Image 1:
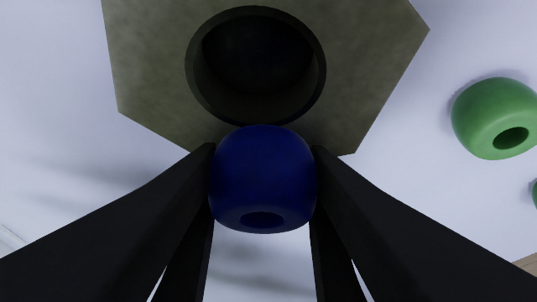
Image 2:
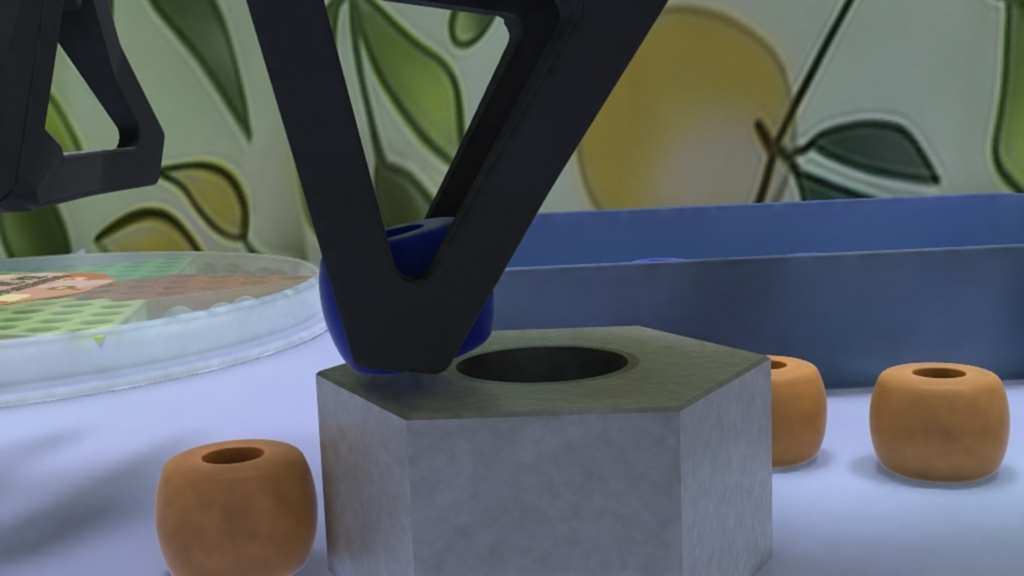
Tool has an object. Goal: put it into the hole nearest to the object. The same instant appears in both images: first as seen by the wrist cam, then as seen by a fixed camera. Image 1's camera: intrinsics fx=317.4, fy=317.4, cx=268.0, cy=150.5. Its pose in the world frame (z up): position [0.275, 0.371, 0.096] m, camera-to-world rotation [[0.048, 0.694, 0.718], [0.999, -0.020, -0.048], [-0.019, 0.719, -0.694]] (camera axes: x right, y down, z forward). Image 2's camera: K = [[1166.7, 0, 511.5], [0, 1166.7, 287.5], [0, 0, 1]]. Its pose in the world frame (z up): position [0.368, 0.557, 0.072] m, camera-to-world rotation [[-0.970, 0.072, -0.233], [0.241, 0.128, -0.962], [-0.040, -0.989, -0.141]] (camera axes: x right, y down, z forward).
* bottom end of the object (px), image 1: [263, 148]
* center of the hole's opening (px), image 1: [255, 77]
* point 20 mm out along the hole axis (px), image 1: [251, 133]
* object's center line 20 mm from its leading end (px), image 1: [262, 215]
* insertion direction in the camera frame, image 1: [0.02, -0.72, 0.69]
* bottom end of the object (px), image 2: [422, 354]
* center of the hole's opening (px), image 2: [541, 363]
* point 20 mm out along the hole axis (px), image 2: [537, 248]
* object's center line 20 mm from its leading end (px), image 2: [393, 239]
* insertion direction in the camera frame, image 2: [0.04, 0.99, 0.14]
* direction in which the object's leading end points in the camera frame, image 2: [0.23, 0.96, 0.18]
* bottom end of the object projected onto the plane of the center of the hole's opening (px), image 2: [423, 375]
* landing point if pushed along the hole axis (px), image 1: [264, 139]
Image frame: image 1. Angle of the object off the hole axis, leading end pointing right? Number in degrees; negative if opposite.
-1
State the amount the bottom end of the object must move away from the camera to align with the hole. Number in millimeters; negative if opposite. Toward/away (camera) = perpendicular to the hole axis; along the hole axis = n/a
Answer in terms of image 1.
-20.6
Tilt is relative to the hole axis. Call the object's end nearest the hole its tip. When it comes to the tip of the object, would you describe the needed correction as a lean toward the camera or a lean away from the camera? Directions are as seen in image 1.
Away
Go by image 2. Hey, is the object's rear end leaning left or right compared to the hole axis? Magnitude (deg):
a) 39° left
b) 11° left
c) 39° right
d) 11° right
b
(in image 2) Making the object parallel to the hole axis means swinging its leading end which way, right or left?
left
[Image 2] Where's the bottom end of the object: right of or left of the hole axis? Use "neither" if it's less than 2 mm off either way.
left
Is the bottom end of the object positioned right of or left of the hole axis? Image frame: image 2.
left
